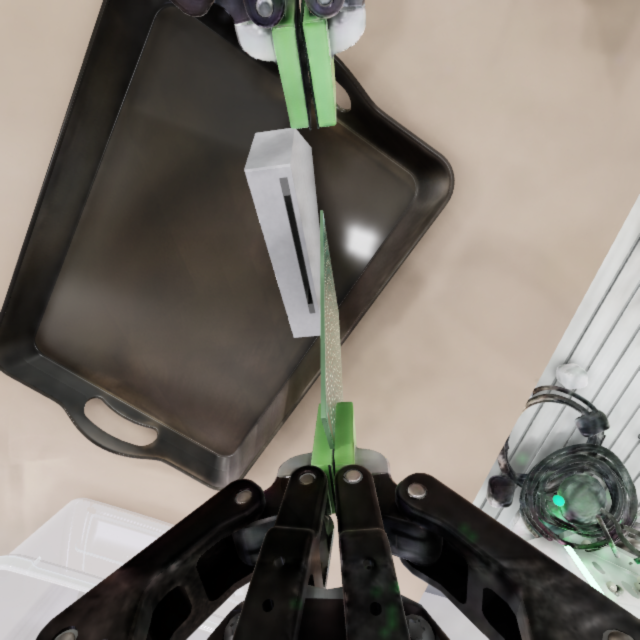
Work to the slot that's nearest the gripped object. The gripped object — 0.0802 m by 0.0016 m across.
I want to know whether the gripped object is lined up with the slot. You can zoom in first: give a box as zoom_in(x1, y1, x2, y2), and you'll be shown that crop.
zoom_in(170, 100, 540, 470)
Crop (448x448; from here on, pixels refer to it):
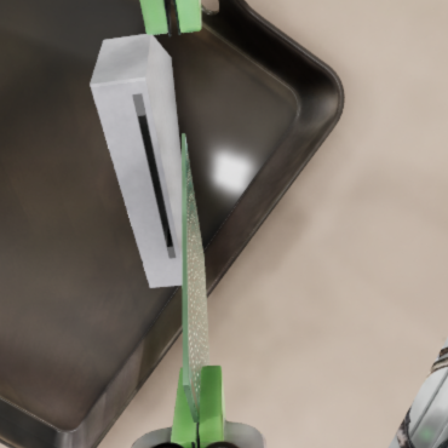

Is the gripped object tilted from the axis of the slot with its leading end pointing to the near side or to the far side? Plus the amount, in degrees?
far side, 1°

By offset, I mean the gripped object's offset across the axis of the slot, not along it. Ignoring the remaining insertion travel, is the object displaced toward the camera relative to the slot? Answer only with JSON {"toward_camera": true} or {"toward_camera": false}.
{"toward_camera": false}
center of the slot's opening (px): (157,190)
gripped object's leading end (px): (194,204)
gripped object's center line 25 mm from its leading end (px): (195,238)
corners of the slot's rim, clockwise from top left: (137,116), (145,115), (173,246), (167,247)
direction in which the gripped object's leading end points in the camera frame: [0.00, -0.73, 0.68]
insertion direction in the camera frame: [0.00, -0.74, 0.67]
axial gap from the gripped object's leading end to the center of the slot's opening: 5 mm
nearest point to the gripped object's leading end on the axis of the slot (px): (157,196)
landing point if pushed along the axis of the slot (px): (194,197)
